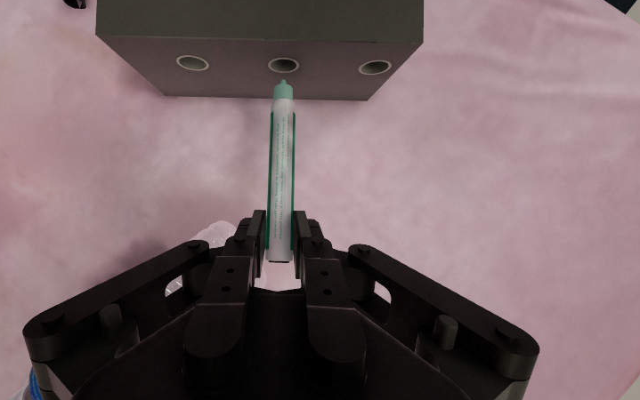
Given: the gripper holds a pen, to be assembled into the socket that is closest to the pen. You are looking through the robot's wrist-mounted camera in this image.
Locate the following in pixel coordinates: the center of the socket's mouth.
(283,65)
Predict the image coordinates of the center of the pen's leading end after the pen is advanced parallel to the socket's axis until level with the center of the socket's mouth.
(283,69)
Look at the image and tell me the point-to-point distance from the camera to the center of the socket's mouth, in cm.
19.2 cm
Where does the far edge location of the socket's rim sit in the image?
(283,71)
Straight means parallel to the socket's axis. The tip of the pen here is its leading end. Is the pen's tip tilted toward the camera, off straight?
No.
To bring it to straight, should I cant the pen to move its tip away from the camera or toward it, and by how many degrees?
Tip toward the camera, 12.5°
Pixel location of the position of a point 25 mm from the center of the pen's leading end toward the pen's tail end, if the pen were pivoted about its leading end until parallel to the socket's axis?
(282,116)
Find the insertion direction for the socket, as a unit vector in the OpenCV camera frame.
[0.03, -1.00, 0.03]
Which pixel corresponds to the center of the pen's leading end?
(283,79)
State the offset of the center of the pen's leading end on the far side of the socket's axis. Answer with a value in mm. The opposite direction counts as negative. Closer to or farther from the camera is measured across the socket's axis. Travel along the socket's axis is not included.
+5.7
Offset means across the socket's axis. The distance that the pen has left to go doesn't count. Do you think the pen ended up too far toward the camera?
No
